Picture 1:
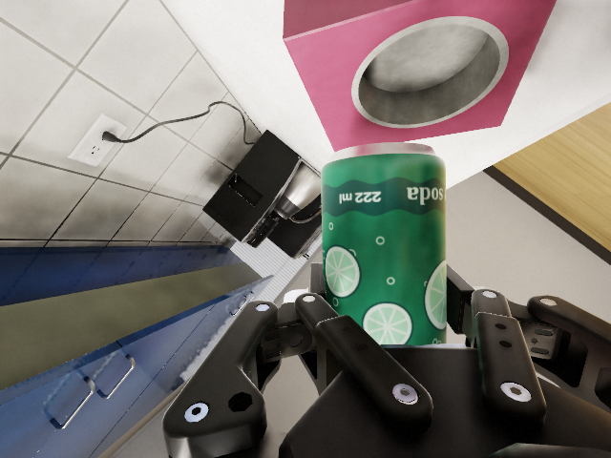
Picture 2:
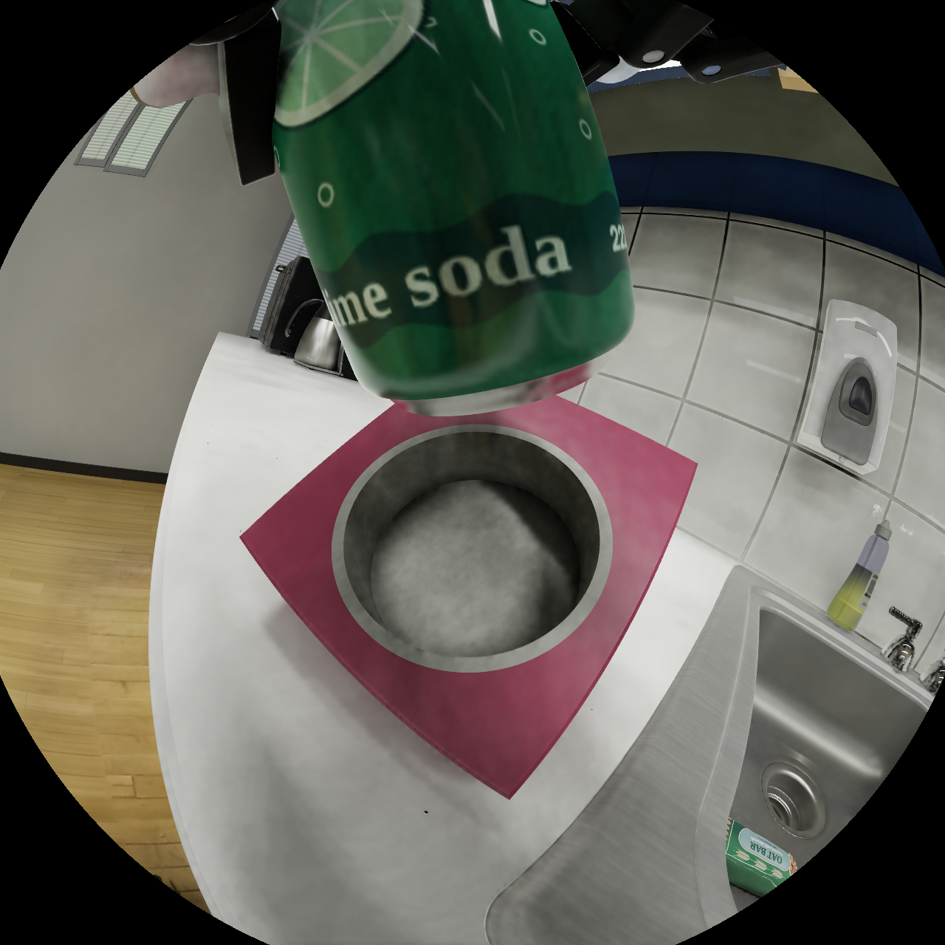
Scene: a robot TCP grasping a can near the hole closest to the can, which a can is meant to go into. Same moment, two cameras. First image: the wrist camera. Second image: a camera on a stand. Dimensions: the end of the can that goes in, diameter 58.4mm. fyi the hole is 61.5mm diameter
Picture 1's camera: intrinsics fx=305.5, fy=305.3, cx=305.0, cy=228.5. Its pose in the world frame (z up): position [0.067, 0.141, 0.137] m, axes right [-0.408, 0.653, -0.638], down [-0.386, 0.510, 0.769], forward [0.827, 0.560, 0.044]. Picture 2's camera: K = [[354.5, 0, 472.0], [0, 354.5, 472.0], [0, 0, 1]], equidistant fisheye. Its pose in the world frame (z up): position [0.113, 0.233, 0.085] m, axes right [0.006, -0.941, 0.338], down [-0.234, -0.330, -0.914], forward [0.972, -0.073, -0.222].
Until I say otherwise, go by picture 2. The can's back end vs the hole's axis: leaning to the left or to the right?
Left

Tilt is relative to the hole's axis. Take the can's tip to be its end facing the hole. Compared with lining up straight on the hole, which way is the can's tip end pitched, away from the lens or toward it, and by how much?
Toward the lens, 15°

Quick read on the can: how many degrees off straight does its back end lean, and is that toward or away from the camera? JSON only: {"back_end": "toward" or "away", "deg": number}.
{"back_end": "away", "deg": 15}

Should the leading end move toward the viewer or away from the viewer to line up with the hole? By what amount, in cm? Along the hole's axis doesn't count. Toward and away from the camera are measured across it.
Toward, 2.22 cm
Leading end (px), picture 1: (380, 153)
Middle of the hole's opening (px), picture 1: (423, 84)
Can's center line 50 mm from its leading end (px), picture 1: (381, 255)
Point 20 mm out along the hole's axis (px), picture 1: (428, 120)
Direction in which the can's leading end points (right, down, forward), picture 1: [-0.02, -1.00, -0.03]
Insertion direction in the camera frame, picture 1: [0.01, -0.96, 0.29]
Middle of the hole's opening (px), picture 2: (469, 524)
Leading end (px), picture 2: (500, 362)
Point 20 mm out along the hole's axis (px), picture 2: (462, 470)
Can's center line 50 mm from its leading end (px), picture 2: (436, 137)
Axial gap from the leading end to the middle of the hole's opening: 2.89 cm
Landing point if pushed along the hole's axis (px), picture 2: (500, 452)
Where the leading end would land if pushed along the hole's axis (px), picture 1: (376, 104)
